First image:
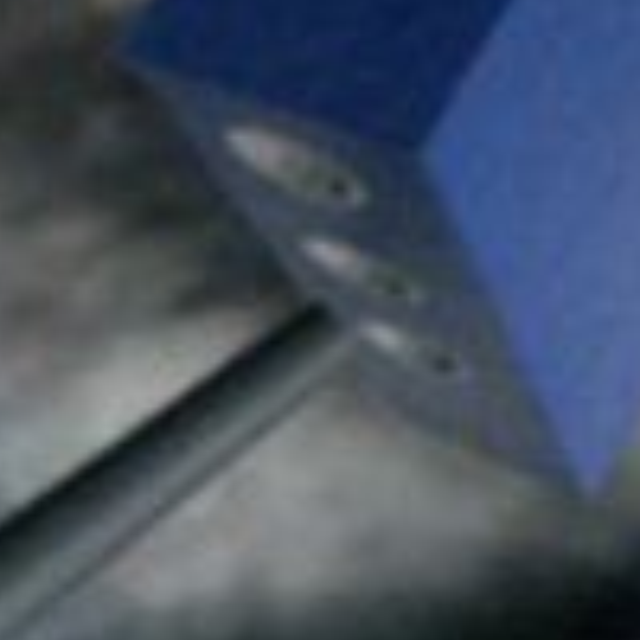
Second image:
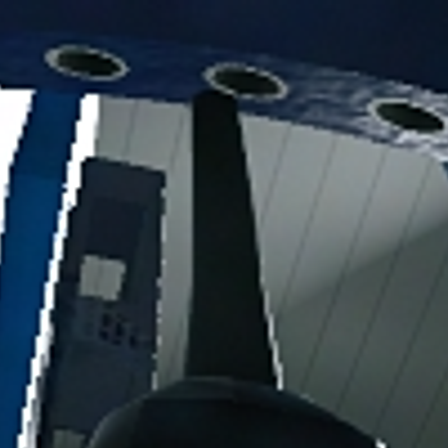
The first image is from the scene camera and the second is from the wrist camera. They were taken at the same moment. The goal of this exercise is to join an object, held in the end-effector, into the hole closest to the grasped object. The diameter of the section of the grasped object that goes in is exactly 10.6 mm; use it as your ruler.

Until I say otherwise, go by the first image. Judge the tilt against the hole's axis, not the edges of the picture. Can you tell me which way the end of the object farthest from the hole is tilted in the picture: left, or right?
Left
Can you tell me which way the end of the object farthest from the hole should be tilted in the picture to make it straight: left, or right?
Right
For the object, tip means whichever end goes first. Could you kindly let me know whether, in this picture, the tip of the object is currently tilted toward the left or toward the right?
The tip is tilted toward the right.
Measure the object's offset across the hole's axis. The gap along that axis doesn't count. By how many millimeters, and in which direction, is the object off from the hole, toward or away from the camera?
4 mm away from the camera
